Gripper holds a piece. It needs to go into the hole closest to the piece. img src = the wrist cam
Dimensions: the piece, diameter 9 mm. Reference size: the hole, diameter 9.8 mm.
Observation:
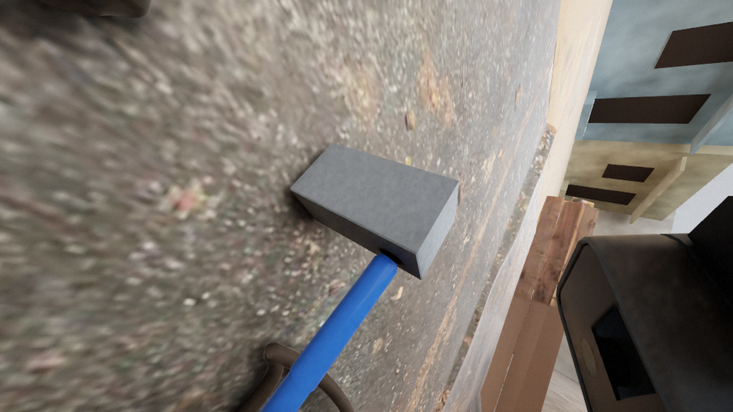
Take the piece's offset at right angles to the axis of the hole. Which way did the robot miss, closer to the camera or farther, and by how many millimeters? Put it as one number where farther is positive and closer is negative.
-4.3 mm
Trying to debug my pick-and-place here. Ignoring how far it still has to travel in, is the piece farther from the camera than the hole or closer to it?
Closer
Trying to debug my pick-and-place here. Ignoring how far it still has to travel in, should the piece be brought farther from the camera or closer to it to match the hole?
Farther
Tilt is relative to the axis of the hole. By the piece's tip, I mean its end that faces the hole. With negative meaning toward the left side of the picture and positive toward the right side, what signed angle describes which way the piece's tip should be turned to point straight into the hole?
-4°
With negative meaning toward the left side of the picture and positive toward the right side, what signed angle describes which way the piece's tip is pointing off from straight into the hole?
+4°
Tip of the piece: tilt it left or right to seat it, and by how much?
Left by 4°
